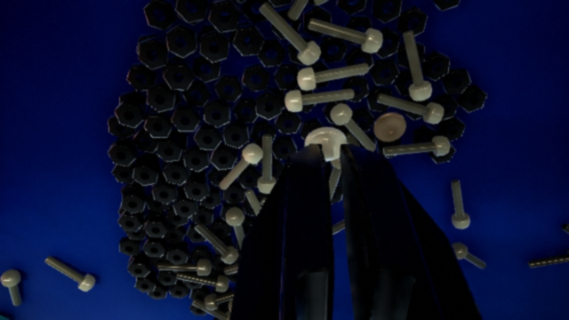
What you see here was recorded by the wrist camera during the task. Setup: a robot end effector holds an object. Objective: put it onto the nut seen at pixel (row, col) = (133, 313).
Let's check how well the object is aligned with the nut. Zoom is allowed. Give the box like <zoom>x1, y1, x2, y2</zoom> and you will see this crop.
<zoom>250, 60, 380, 190</zoom>
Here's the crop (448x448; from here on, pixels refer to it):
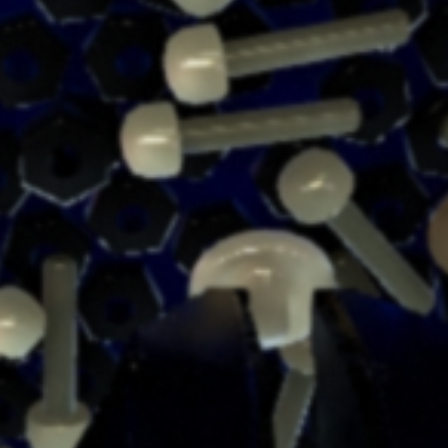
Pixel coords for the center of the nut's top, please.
[219, 252]
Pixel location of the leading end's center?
[261, 284]
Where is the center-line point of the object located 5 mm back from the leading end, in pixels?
[265, 328]
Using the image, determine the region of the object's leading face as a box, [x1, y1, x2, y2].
[189, 229, 333, 335]
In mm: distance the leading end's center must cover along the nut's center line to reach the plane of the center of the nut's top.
15 mm
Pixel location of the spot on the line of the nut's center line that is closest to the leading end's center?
[237, 338]
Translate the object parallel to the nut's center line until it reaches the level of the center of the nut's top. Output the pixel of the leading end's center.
[240, 201]
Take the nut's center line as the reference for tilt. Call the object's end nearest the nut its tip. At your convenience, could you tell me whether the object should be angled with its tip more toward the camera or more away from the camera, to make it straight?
Away
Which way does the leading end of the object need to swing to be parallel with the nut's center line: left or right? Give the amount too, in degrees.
left, 6°
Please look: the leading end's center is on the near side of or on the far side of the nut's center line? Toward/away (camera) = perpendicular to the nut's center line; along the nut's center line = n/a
near side
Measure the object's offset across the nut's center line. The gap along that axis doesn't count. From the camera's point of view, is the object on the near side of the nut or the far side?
The near side.
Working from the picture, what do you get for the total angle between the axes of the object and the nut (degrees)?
14°
